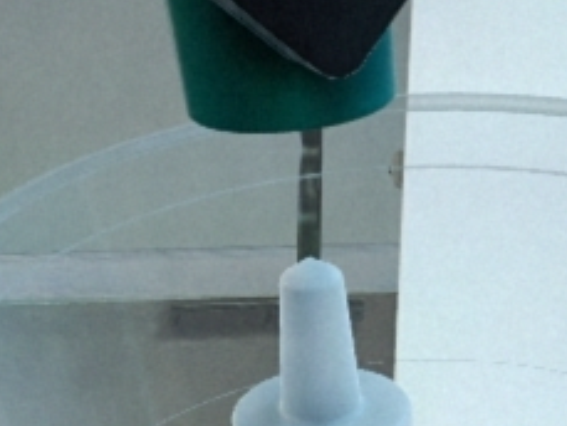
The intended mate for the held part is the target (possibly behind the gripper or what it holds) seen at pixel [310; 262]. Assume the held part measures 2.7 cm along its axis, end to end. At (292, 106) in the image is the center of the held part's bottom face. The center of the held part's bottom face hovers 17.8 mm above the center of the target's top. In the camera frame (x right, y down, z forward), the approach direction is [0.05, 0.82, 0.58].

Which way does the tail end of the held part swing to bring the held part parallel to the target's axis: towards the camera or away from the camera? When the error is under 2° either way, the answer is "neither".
Towards
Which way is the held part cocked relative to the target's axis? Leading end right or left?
Right
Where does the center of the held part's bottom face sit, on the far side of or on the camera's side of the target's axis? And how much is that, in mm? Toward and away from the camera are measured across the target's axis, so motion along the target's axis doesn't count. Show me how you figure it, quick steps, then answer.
Leading end at (292, 106), target at (310, 262)
Gap along the axis ≈ 17.8 mm
Pushed straight on, it lands at (307, 300)
Its miss has a component of 37.1 px towards the camera
Scale that way ≈ 4.62 px/mm
Offset = 37.1 / 4.62 = 8.0 mm
=> Camera's side, 8.0 mm
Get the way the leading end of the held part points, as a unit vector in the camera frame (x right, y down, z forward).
[0.11, 0.84, 0.53]
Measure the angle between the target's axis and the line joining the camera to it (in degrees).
66°
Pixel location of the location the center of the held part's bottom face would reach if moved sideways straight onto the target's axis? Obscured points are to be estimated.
(295, 75)
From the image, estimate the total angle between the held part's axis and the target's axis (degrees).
5°
